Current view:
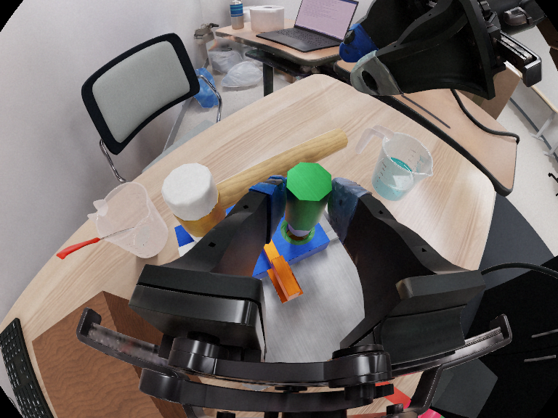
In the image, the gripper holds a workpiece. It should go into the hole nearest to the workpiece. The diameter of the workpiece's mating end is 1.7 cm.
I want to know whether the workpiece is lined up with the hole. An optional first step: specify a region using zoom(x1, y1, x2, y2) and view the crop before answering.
zoom(240, 170, 340, 270)
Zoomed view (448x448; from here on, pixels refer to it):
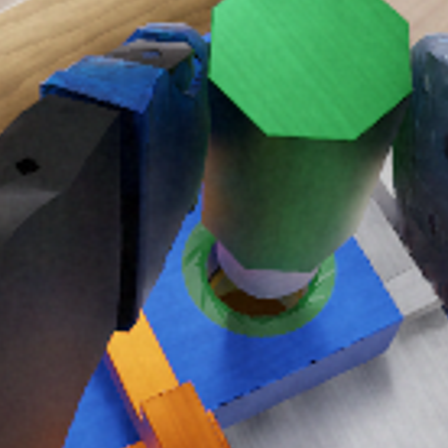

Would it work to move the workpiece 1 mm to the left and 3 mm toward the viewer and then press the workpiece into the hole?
Not yet. That move goes the wrong way. Tilt the workpiece's upper end 6° away from the viewer, pivoting on its bottom. Shift the workpiece 1 mm to the left and 3 mm away from the viewer. Then slide it straight in.

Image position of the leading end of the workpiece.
[267, 257]

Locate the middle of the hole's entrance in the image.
[259, 265]

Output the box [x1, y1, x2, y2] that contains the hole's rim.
[202, 215, 315, 317]

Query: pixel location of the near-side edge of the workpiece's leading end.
[259, 300]

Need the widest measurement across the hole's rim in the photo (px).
113

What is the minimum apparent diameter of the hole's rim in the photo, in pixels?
101

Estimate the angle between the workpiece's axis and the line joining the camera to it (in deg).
21

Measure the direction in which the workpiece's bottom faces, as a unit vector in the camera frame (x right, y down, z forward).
[0.01, 0.43, 0.90]

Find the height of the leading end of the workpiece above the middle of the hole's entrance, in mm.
10

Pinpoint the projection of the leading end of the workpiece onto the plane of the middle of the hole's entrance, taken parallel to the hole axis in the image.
[262, 282]

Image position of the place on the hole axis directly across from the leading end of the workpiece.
[263, 239]

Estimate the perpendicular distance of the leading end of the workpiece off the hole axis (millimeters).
3
